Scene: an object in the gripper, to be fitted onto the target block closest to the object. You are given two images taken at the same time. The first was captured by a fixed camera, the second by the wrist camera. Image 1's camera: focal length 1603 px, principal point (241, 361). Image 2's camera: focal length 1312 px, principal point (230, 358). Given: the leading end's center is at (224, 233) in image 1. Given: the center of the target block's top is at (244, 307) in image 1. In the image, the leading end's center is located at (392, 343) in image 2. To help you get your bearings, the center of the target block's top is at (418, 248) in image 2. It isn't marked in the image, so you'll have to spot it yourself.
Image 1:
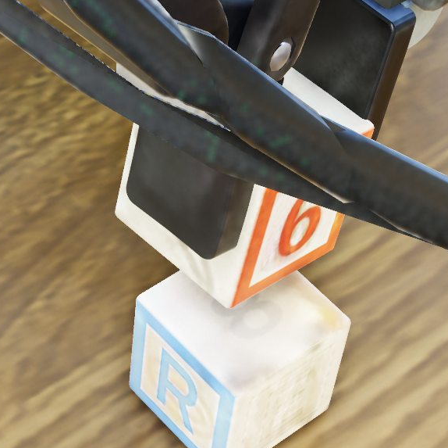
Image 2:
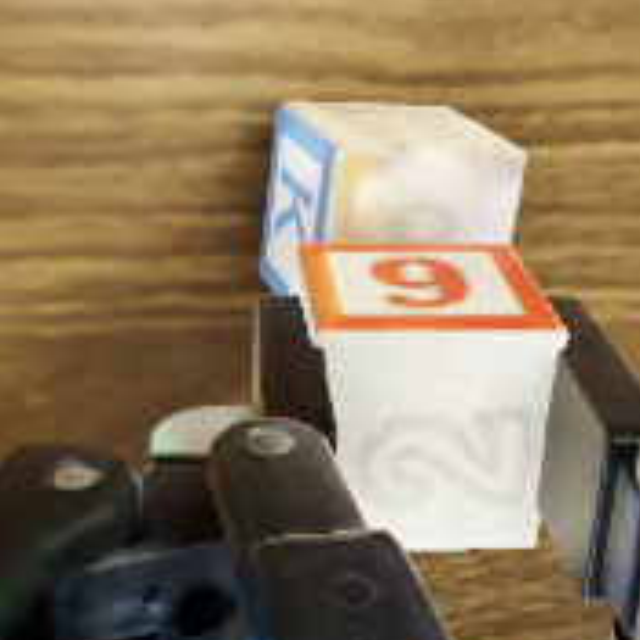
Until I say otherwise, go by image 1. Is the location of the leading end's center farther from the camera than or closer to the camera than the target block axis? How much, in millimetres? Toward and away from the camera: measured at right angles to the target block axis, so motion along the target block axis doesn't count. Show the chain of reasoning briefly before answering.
Image 1: leading end at (224, 233), target block at (244, 307)
Image 2: leading end at (392, 343), target block at (418, 248)
Let g be the gap along the axis, d the offset away from image 1's camera, and s the offset to the right in image 1
s ≈ -5.4 mm
In image 1 it looks 12.9 mm out along the axis: 0.63 g + 0.78 d + 0.01 s = 12.9
In image 2 it looks 12.0 mm across the axis (down is positive): 0.99 d - 0.14 s = 12.0
Solving: g = 6.5 mm, d = 11.4 mm
So: 11.4 mm farther
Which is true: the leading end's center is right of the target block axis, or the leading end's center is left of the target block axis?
left
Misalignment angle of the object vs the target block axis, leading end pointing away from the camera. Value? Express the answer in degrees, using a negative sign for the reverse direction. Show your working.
If it were straight, the object would be seen about 41° from end-on
It's seen about 51° from end-on
Its back end leans 51 - 41 = 10° farther from the camera, so its leading end points closer to the camera
So: -10
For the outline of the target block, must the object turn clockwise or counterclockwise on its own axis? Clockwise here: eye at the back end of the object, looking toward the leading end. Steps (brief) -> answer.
Across its leading end, its midline runs from (167, 187) to (284, 281)
Matched to the target block, that would run from (170, 185) to (280, 283)
So it's rolled about 4° counterclockwise
So: clockwise
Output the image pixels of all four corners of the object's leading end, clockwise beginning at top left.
(109, 214), (221, 161), (336, 252), (227, 313)
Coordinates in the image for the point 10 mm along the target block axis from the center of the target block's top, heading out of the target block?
(249, 272)
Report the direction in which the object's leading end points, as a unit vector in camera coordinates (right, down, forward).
[-0.21, 0.70, 0.69]
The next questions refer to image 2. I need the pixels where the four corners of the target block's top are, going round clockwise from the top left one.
(333, 145), (530, 150), (496, 340), (309, 343)
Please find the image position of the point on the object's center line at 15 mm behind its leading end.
(409, 391)
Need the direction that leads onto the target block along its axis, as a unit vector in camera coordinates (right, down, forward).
[-0.23, -0.41, 0.88]
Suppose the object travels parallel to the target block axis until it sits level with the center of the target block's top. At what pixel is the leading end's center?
(377, 325)
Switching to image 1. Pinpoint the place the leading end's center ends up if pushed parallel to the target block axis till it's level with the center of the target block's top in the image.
(221, 256)
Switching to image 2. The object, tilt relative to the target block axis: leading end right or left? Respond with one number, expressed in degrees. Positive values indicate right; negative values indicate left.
11
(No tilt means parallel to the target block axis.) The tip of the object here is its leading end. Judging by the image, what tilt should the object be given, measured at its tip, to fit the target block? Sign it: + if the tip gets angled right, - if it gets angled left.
-11°
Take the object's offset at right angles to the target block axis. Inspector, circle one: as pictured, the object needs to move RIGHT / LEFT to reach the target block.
Right
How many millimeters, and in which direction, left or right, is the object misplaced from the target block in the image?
5.7 mm, left
